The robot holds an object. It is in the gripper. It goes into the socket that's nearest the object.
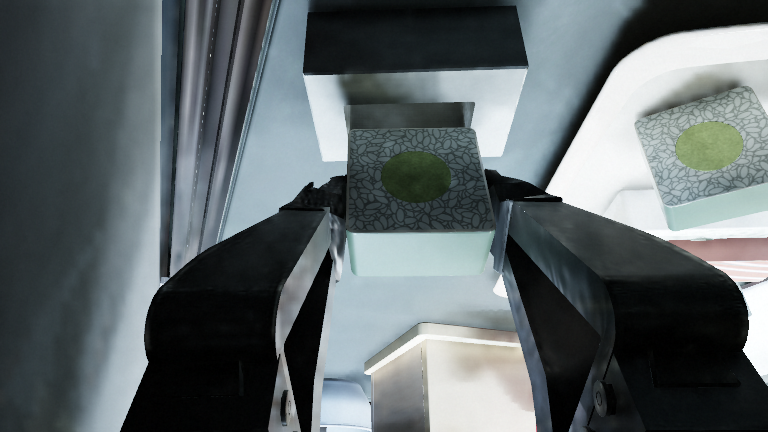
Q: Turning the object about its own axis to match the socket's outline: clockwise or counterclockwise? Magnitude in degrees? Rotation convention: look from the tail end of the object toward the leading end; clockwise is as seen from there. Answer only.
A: Counterclockwise, 1°
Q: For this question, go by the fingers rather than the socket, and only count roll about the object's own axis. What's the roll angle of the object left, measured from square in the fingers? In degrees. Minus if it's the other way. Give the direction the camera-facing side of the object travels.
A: 0
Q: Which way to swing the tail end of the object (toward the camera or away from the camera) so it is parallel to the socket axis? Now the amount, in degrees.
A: Away, 7°
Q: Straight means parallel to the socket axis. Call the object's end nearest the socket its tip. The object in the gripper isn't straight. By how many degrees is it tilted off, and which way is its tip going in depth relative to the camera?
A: 7°, tip away from the camera
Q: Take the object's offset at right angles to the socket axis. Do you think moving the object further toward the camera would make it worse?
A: No
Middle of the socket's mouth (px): [408, 128]
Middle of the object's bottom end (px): [410, 151]
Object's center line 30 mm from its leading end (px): [415, 232]
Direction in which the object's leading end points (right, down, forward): [-0.01, -0.80, 0.60]
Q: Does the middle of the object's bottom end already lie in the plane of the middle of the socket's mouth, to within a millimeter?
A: No
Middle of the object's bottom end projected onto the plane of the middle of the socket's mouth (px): [409, 131]
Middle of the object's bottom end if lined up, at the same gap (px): [409, 148]
